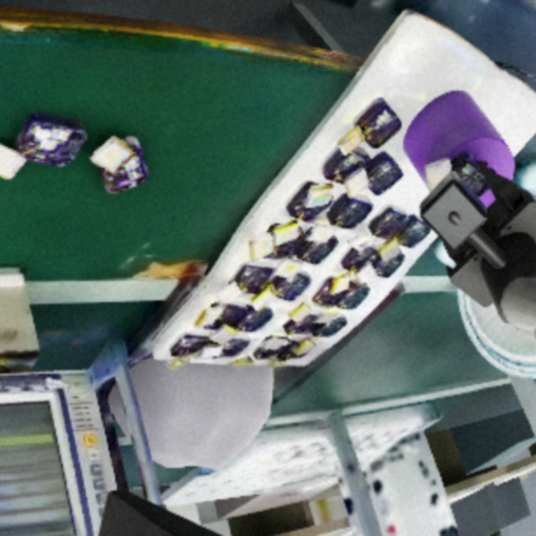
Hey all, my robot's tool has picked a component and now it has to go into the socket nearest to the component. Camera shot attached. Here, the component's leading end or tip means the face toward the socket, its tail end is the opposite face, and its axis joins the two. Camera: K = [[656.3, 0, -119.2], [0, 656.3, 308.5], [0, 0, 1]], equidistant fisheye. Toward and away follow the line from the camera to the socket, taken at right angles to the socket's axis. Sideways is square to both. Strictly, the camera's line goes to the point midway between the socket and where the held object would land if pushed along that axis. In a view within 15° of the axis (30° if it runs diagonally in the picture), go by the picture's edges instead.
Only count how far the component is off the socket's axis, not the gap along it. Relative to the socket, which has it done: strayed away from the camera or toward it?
toward
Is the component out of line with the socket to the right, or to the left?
left
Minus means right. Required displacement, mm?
-6 mm
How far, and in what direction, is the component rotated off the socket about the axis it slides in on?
4 degrees counterclockwise
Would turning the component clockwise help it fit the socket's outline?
Yes.
